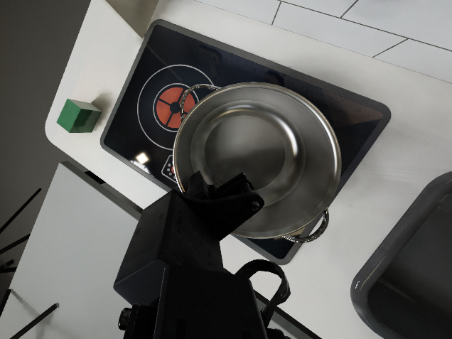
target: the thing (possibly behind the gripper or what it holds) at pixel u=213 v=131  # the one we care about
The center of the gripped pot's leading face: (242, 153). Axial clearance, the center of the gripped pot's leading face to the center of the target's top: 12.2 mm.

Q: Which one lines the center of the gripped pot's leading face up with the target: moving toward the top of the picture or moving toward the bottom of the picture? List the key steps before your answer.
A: Leading end at (242, 153), target at (213, 131)
Gap along the axis ≈ 12.2 mm
Pushed straight on, it lands at (241, 151)
Its miss has a component of 19.9 px toward the bottom of the picture
Scale that way ≈ 0.86 px/mm
Offset = 19.9 / 0.86 = 23.1 mm
Answer: up
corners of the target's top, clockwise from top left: (155, 22), (386, 113), (282, 262), (102, 143)
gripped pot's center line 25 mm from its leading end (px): (243, 156)
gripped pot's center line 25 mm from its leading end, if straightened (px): (243, 156)
